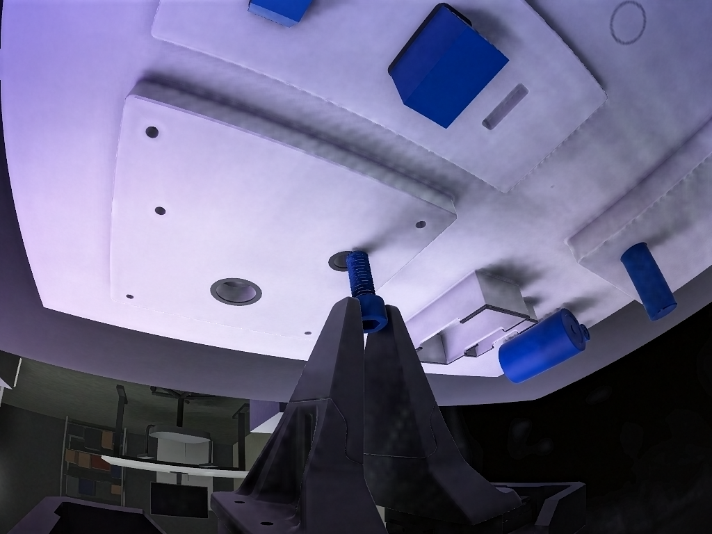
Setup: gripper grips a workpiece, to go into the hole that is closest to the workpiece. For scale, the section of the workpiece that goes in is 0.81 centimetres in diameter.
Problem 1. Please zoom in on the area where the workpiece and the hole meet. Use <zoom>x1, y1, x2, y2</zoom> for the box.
<zoom>290, 200, 430, 340</zoom>
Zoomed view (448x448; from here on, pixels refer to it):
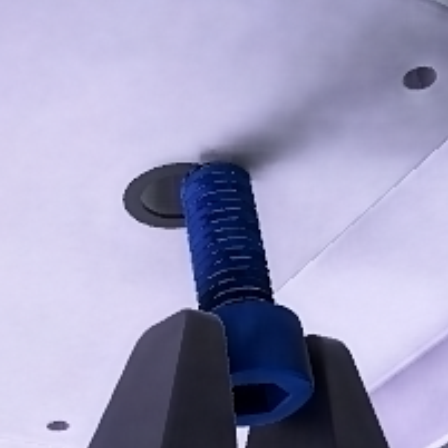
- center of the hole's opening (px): (178, 197)
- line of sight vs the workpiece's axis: 51.8°

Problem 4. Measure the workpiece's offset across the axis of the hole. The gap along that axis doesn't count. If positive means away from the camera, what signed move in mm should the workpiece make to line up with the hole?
+4 mm

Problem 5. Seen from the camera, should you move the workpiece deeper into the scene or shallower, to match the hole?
Deeper

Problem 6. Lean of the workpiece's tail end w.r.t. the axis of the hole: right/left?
right
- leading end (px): (214, 181)
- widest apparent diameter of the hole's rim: 75 px
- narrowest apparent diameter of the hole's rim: 44 px

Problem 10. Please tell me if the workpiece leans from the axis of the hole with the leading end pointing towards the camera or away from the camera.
away

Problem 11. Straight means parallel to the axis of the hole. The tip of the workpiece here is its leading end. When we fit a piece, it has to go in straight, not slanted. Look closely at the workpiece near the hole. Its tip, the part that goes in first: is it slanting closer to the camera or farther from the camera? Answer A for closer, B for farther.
B
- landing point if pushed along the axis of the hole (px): (213, 170)
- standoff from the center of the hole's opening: 2 mm
